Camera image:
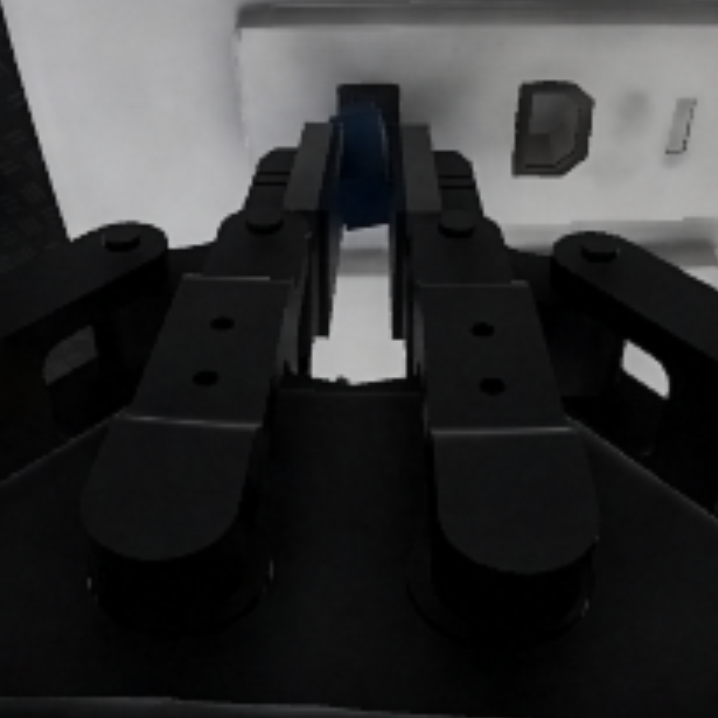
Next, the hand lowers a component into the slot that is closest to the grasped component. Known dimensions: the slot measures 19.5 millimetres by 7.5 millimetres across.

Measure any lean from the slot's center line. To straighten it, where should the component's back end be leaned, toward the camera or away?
It should be leaned away from the camera.

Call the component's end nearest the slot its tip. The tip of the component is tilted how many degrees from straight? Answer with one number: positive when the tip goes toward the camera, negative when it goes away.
-15°

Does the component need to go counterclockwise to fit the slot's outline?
No

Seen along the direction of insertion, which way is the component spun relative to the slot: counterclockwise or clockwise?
It's spun counterclockwise.

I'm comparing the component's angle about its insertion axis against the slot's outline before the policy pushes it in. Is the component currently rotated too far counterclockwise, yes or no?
Yes.

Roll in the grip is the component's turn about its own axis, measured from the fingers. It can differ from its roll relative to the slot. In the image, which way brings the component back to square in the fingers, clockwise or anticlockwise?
clockwise

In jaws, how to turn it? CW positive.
+13°

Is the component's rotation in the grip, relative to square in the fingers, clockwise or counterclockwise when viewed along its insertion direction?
Counterclockwise
